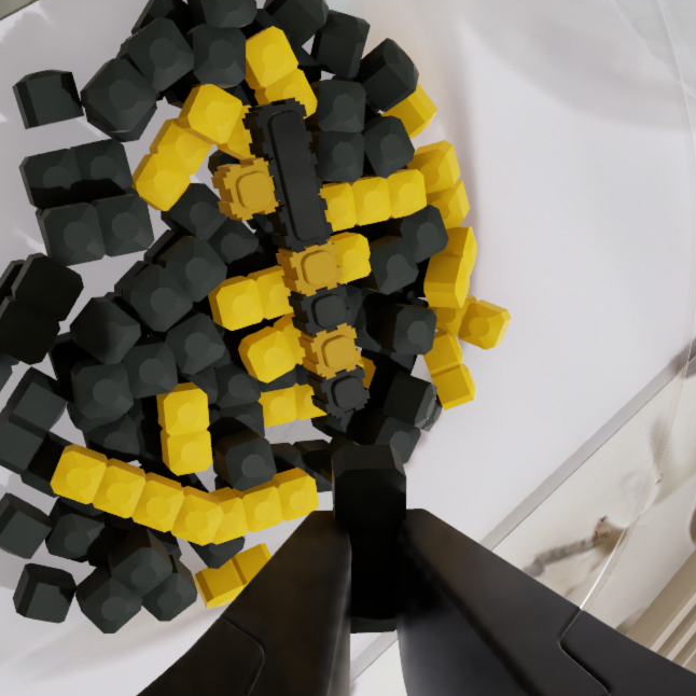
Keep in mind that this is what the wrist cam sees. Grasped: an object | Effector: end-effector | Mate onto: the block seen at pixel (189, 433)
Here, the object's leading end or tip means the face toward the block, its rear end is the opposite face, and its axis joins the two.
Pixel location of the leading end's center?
[365, 526]
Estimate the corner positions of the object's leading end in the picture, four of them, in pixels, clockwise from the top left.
[331, 446], [400, 443], [397, 600], [334, 603]
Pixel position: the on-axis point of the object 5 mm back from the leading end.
[369, 547]
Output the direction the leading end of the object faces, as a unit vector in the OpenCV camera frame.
[-0.03, -0.38, 0.92]
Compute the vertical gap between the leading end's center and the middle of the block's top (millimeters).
43.7
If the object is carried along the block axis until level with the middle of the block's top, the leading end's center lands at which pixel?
[251, 434]
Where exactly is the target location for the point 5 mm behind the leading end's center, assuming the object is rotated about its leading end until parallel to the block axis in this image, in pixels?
[384, 541]
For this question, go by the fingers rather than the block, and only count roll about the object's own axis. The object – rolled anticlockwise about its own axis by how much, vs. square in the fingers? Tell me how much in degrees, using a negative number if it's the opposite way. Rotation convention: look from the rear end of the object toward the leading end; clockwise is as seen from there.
1
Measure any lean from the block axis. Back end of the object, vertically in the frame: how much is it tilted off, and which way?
8°, down
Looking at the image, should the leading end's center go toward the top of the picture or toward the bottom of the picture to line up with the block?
up
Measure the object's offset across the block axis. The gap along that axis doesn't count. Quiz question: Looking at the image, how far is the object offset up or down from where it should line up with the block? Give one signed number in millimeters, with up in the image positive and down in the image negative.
-1.5 mm
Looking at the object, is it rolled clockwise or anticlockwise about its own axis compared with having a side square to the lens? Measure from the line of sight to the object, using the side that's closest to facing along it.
clockwise
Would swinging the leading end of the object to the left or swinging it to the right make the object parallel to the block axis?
left
